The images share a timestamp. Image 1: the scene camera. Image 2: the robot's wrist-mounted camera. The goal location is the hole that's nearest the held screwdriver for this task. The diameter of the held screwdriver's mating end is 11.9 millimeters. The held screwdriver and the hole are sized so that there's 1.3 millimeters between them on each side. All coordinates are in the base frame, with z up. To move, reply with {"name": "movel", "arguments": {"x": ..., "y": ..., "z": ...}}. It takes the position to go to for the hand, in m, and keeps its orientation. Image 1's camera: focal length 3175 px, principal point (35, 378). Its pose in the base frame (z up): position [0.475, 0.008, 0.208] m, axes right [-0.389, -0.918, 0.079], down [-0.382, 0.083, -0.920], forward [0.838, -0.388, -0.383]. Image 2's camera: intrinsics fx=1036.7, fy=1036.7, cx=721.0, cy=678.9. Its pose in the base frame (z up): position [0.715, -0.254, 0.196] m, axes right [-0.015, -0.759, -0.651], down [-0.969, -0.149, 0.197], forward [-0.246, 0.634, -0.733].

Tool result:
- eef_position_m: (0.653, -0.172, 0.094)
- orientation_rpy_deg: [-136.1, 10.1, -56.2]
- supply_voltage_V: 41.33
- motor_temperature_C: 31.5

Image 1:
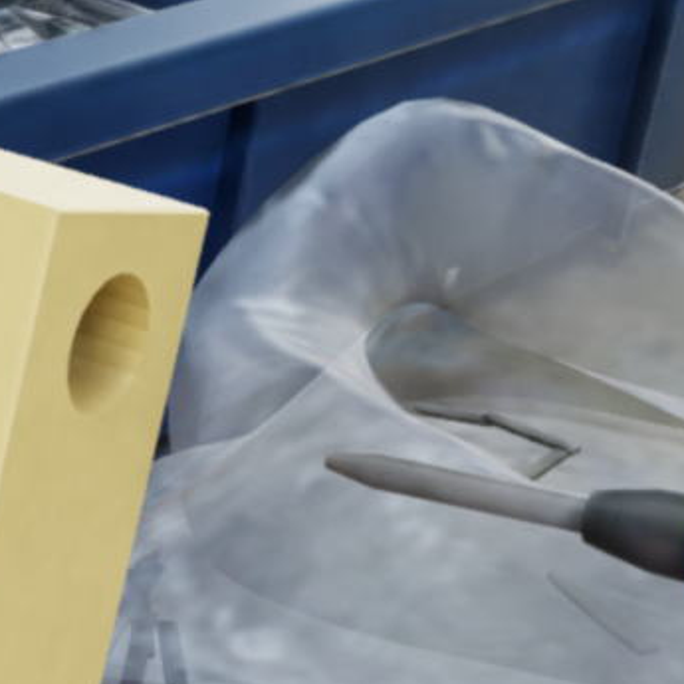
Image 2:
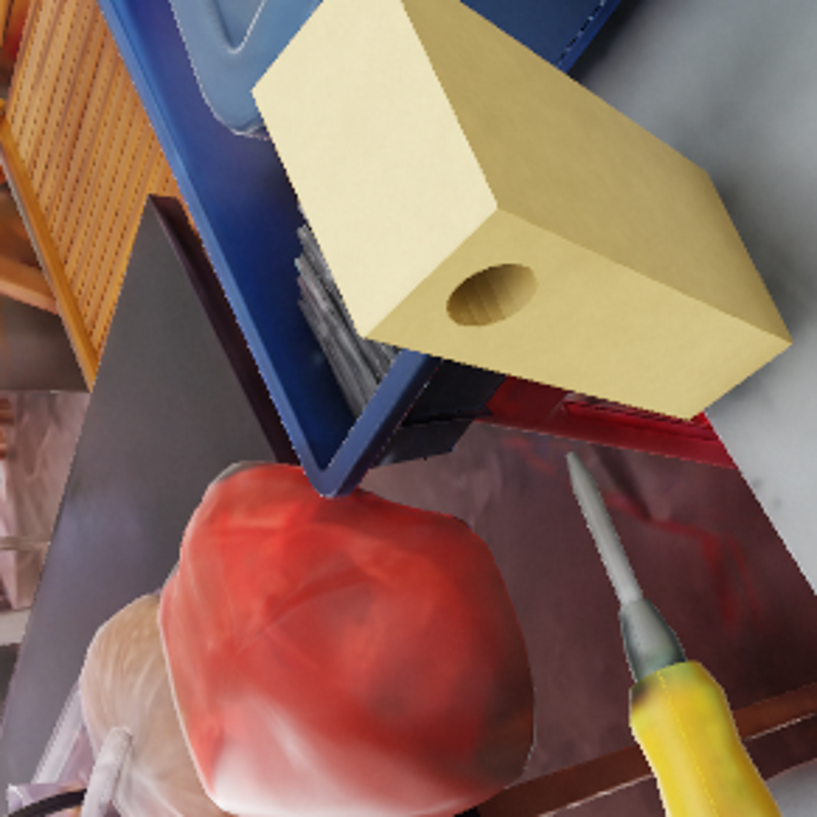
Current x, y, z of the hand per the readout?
(0.653, -0.172, 0.094)
